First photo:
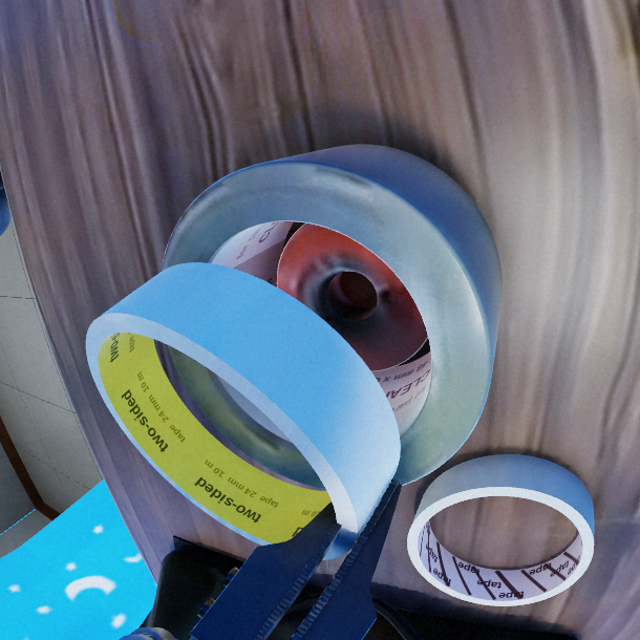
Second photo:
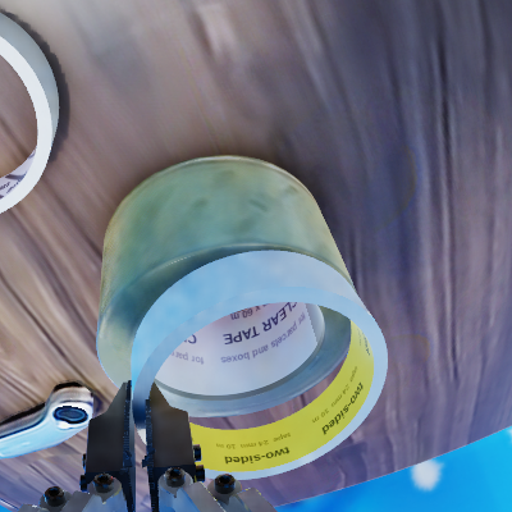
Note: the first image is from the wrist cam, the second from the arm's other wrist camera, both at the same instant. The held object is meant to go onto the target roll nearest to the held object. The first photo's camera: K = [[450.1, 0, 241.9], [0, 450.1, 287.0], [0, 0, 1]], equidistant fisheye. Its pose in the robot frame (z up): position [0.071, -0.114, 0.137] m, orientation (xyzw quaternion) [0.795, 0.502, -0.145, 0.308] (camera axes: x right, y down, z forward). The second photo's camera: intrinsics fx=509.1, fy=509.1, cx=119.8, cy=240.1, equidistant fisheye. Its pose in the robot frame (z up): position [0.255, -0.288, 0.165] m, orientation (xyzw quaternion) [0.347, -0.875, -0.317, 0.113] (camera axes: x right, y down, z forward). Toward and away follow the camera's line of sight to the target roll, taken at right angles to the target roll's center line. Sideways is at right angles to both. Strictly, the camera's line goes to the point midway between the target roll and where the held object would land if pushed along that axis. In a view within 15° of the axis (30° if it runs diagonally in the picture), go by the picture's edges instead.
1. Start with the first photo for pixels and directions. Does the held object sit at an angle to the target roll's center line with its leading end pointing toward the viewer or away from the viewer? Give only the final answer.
toward

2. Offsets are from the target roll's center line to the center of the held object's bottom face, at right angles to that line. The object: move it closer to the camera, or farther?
Closer

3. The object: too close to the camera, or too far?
Too far

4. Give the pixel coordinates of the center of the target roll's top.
(298, 354)

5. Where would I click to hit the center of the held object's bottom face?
(253, 400)

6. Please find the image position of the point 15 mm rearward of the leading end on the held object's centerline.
(222, 434)

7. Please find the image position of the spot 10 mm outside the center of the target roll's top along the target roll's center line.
(283, 370)

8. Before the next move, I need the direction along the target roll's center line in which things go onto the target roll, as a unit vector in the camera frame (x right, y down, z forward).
[0.54, -0.34, 0.77]

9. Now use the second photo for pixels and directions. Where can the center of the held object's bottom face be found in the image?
(252, 357)

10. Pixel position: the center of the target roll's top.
(231, 349)

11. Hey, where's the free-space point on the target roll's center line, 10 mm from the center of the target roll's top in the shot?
(234, 368)

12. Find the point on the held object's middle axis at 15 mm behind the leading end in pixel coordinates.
(260, 383)

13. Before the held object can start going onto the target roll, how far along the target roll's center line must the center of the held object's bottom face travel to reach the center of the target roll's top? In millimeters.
14.4 mm

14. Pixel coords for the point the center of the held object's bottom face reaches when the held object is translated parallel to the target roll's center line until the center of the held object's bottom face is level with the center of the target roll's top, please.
(246, 329)

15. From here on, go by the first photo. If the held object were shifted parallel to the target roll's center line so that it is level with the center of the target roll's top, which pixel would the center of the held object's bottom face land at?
(276, 377)
